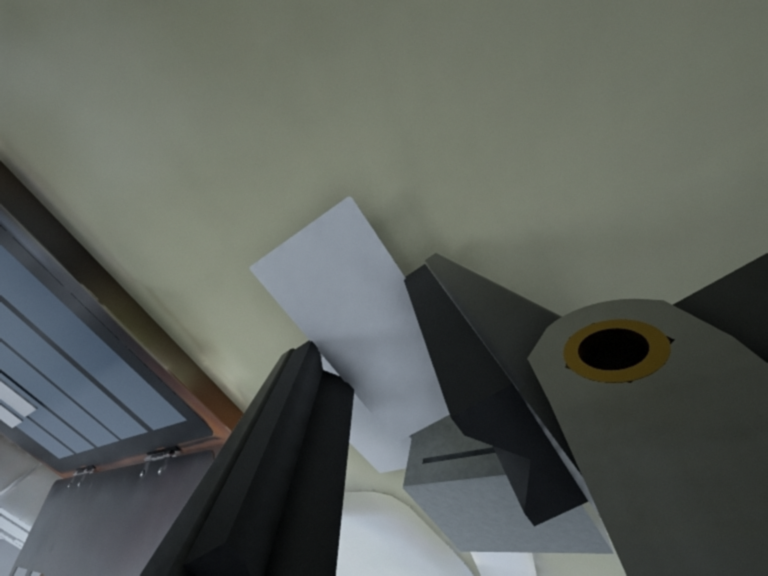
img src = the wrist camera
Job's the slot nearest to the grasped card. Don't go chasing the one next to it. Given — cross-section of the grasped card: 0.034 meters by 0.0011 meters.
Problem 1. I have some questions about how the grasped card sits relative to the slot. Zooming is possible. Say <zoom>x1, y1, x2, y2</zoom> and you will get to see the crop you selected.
<zoom>220, 180, 590, 550</zoom>
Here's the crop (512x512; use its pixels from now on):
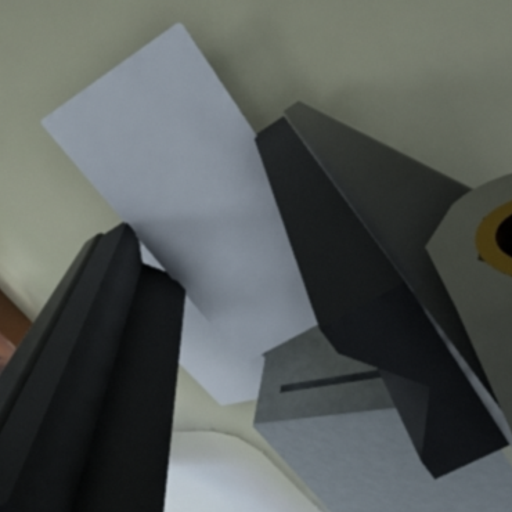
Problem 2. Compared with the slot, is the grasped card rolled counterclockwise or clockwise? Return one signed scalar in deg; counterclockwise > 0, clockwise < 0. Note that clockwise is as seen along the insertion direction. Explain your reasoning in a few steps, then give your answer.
Across its leading end, its midline runs from (243, 361) to (364, 297)
Matched to the slot, that would run from (245, 342) to (369, 315)
So it's rolled about 19° counterclockwise
Answer: 19
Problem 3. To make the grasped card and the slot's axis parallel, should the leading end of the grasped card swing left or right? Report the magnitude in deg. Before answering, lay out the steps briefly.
Leading end at (302, 330)
50 mm back along its center line: (182, 171)
If it were straight, that would be at (179, 172)
The difference has a component of 2.4 px right
At about 4.83 px/mm, that's 2.4 / 4.83 = 0.5 mm
Its rear end leans asin(0.5 / 50) = 1° that way, so its leading end points left
Answer: Right, 1 degree
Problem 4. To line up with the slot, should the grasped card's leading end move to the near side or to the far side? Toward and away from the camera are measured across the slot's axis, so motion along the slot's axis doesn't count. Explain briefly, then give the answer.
Leading end at (302, 330), slot at (340, 379)
Gap along the axis ≈ 16.1 mm
Pushed straight in, it lands at (335, 372)
Its miss has a component of 8.7 px to the far side
Scale that way ≈ 3.46 px/mm
Offset = 8.7 / 3.46 = 2.5 mm
Answer: Near side
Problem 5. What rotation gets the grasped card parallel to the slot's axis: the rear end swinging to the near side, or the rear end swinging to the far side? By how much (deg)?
Far side, 1 degree
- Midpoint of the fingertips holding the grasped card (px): (217, 215)
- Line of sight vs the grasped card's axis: 49 degrees
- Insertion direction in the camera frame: [0.56, 0.78, 0.26]
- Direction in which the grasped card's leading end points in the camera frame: [0.55, 0.79, 0.27]
